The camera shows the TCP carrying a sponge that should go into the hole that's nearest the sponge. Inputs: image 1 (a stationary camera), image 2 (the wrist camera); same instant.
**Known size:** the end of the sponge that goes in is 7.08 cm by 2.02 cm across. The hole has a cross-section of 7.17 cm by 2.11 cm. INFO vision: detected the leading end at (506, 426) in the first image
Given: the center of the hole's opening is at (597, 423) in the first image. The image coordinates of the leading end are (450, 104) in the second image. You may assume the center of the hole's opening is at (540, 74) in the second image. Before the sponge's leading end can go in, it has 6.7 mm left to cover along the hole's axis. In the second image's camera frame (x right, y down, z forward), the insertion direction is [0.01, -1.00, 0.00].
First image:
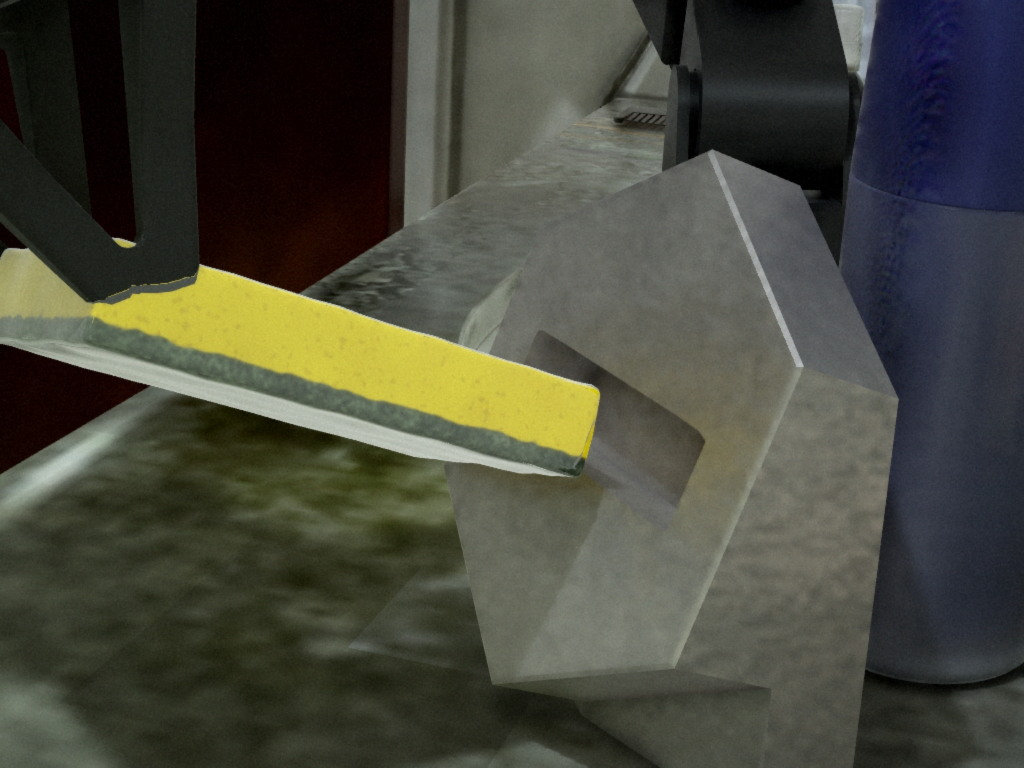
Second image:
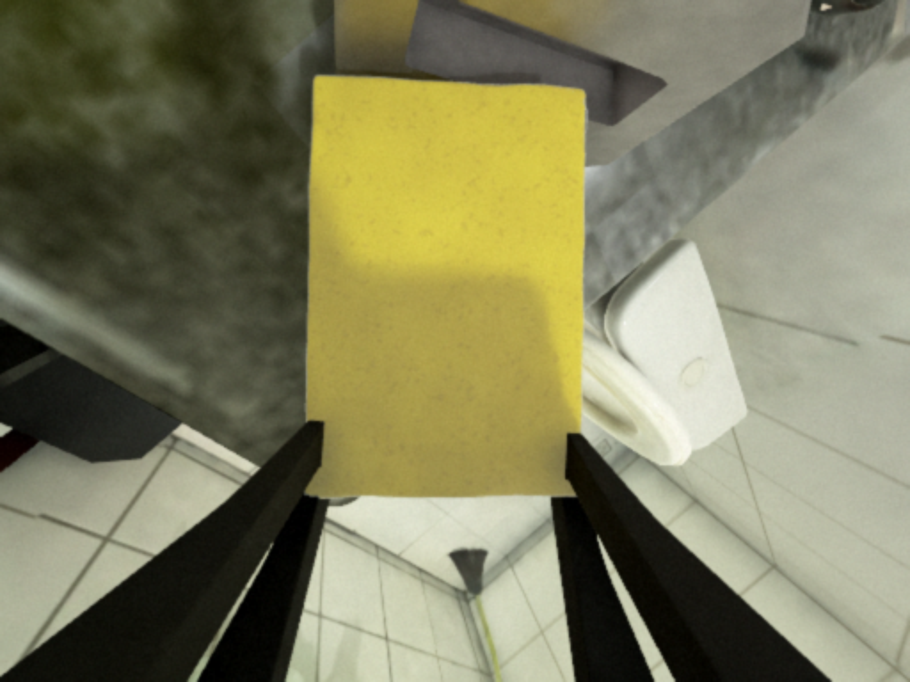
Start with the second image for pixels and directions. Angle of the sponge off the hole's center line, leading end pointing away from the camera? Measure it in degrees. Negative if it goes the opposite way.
0
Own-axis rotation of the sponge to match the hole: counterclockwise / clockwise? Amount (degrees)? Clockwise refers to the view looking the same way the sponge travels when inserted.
clockwise, 17 deg
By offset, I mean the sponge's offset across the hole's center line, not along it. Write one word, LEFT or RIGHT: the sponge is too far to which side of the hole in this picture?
LEFT
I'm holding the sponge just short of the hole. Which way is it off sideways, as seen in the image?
Left.
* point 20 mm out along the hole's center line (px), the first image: (518, 400)
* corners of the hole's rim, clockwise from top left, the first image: (538, 327), (708, 435), (666, 535), (504, 412)
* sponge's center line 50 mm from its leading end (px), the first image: (304, 368)
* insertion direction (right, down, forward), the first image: [0.82, 0.24, 0.52]
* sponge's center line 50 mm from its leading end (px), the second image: (447, 281)
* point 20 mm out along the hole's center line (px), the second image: (539, 146)
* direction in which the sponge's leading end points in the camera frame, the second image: [0.02, -1.00, 0.01]
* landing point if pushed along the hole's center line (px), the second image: (451, 80)
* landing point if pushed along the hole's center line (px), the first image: (530, 433)
